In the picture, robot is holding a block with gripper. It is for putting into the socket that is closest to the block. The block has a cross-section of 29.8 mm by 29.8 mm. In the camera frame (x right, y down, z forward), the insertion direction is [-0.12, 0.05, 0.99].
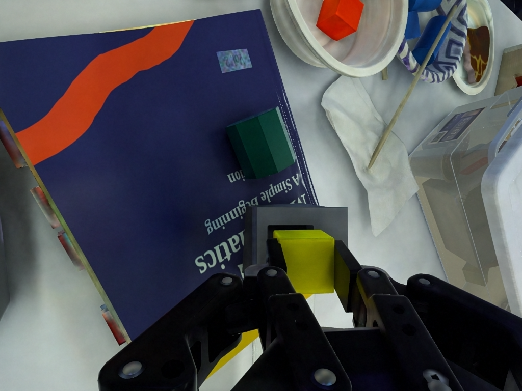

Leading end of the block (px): [297, 253]
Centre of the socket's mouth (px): [290, 248]
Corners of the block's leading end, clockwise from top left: [273, 230], [320, 229], [320, 276], [273, 277]
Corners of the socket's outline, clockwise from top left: [267, 225], [313, 224], [314, 272], [267, 273]
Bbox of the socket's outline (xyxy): [267, 224, 314, 273]
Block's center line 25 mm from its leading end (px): [305, 264]
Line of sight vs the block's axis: 16°
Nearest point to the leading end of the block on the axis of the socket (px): [293, 250]
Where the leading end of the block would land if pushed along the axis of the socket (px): [293, 251]

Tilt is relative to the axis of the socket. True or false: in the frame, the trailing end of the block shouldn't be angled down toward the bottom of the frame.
True

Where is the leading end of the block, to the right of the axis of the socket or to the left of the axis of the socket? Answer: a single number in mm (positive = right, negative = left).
2.0

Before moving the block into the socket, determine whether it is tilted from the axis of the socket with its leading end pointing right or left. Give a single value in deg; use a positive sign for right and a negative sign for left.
4

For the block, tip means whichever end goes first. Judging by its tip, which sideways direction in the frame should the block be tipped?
Left

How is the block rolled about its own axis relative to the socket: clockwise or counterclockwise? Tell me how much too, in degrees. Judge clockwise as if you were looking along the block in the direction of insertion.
Counterclockwise, 1°

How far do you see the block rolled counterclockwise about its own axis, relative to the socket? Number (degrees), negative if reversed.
1

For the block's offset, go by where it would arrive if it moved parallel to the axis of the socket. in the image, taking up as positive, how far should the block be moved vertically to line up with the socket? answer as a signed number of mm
+1.9 mm
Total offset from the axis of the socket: 2.8 mm
